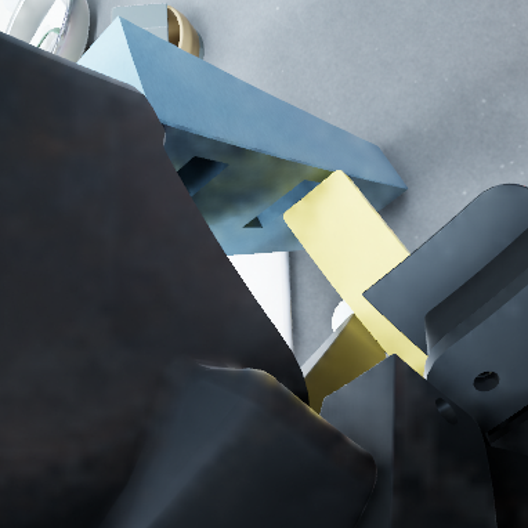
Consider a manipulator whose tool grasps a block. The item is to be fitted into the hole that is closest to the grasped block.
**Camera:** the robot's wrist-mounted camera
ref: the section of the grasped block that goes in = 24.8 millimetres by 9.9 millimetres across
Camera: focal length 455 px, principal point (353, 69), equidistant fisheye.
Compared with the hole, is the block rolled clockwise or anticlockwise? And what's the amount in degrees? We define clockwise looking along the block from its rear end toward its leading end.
clockwise, 11°

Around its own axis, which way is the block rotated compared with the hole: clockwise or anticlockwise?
clockwise

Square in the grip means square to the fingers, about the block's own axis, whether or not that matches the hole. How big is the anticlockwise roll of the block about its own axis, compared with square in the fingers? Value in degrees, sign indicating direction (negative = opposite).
-9

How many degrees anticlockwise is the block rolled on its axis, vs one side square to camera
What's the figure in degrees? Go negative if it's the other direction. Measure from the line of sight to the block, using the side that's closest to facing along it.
8

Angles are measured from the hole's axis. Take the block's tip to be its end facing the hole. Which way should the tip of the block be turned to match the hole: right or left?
Right

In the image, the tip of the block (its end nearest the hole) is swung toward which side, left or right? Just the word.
left

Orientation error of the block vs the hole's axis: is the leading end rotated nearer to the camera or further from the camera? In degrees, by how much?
nearer, 2°

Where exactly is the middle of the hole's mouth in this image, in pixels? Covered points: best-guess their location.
(282, 205)

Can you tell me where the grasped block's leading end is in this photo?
(314, 193)

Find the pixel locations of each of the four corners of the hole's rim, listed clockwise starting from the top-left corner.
(241, 227), (304, 179), (322, 183), (263, 227)

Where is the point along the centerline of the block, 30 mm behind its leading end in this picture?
(369, 264)

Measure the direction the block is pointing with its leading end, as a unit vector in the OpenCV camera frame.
[-0.60, -0.68, 0.42]

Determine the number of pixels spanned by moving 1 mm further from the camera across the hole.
1.0

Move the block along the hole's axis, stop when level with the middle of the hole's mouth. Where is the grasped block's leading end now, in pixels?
(311, 189)
